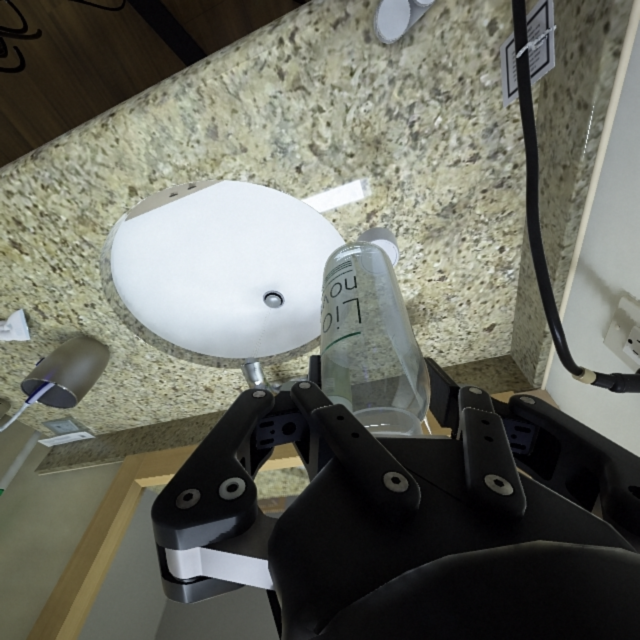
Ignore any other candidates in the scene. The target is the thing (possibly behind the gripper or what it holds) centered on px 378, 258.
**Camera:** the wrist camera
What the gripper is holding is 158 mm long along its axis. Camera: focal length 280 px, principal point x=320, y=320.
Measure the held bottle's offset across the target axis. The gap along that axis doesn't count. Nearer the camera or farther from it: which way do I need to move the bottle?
Nearer the camera.

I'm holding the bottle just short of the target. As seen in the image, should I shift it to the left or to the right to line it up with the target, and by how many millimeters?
To the right, 19.2 mm

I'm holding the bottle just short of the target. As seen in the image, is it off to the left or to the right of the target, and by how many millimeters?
To the left, 19.2 mm

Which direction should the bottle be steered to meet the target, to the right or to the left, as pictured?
It should be steered to the right.

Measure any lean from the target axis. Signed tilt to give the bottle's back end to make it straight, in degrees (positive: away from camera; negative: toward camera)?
-5°

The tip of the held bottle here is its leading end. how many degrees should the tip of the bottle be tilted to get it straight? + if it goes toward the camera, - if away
-5°
